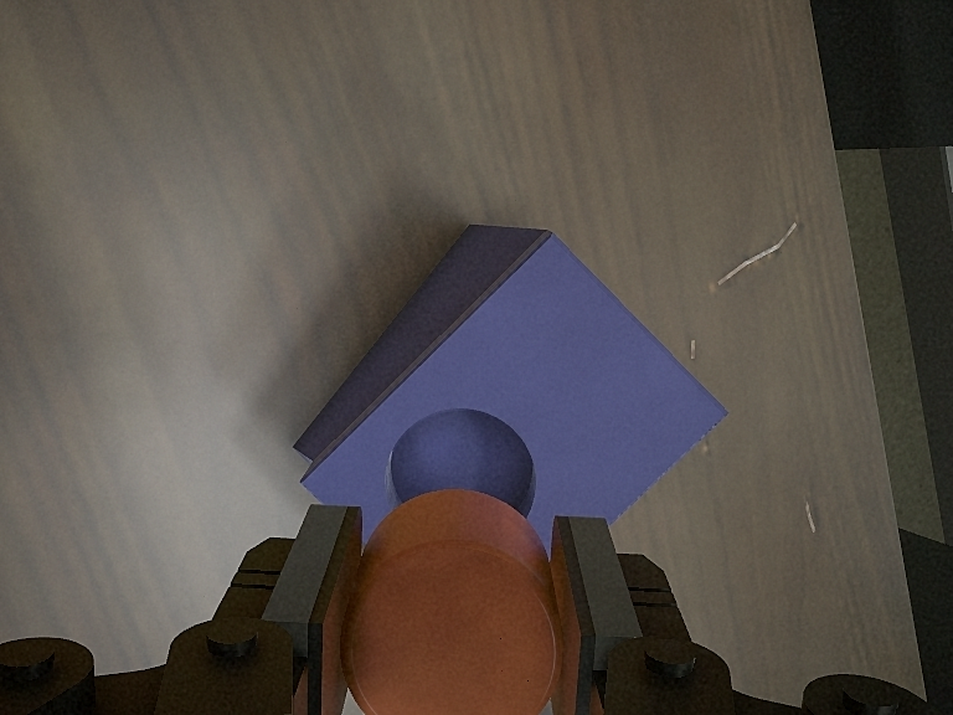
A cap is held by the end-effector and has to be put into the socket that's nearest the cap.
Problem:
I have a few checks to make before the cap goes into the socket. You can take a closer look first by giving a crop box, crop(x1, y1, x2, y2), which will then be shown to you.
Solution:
crop(150, 235, 630, 715)
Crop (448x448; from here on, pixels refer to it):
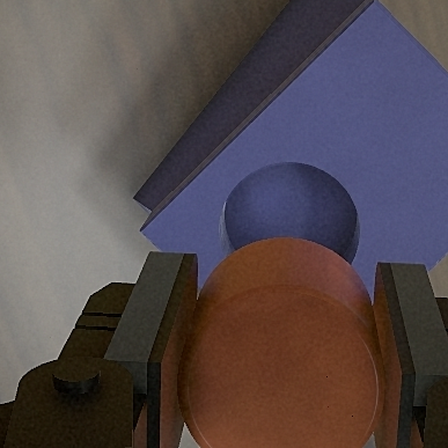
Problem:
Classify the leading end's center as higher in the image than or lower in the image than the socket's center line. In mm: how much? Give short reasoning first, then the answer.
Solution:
Leading end at (284, 324), socket at (289, 231)
Gap along the axis ≈ 84.4 mm
Pushed straight in, it lands at (293, 203)
Its miss has a component of 28.3 px up in the image
Scale that way ≈ 4.23 px/mm
Offset = 28.3 / 4.23 = 6.7 mm
=> 6.7 mm higher
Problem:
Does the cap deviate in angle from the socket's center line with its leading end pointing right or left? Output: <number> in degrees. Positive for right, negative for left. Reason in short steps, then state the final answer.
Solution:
Leading end at (284, 324)
20 mm back along its center line: (281, 376)
If it were straight, that would be at (280, 374)
The difference has a component of 1.4 px right
At about 7.53 px/mm, that's 1.4 / 7.53 = 0.2 mm
Its back end leans asin(0.2 / 20) = 1° that way, so its leading end points left
=> -1
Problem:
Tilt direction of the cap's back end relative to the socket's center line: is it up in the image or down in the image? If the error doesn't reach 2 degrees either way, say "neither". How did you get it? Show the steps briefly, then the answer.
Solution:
Leading end at (284, 324)
20 mm back along its center line: (281, 376)
If it were straight, that would be at (280, 374)
The difference has a component of 1.7 px down in the image
At about 7.21 px/mm, that's 1.7 / 7.21 = 0.2 mm
Its back end leans asin(0.2 / 20) = 1° that way, so its leading end points up in the image
=> neither
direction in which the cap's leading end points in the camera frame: [0.00, -0.15, 0.99]
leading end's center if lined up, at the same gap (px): (278, 366)
